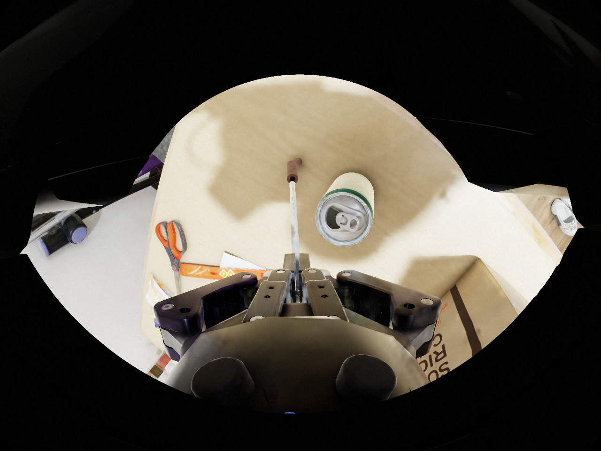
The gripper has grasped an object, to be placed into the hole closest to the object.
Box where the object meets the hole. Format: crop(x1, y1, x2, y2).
crop(240, 120, 340, 220)
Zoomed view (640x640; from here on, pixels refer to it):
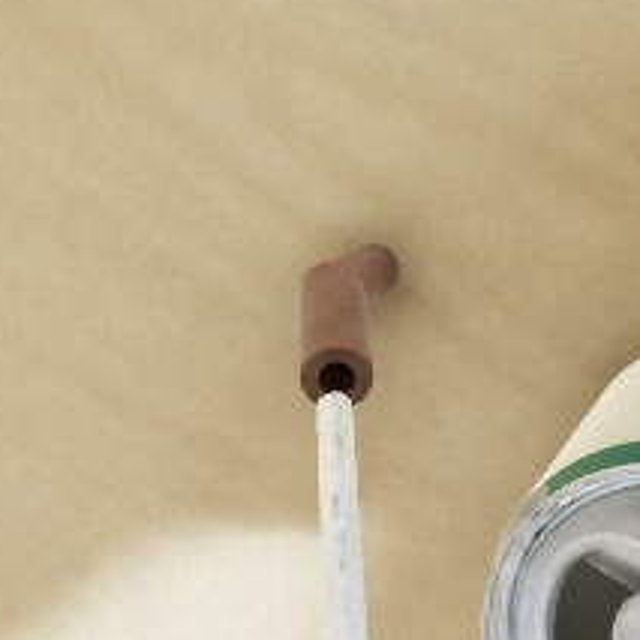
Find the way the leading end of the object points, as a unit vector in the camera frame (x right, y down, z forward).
[-0.05, -0.64, 0.77]
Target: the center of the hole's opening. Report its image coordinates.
(336, 378)
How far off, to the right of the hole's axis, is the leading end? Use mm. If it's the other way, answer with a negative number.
-1
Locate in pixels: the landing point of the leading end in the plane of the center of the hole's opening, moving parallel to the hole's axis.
(332, 368)
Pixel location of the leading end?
(334, 407)
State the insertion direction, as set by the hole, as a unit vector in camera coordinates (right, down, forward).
[-0.06, -0.64, 0.77]
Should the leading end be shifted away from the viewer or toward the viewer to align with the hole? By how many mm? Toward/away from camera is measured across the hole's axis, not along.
2 mm away
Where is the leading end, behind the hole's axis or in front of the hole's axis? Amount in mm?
2 mm in front
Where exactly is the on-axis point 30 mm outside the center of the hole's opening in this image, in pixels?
(342, 468)
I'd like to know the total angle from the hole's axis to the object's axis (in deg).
1
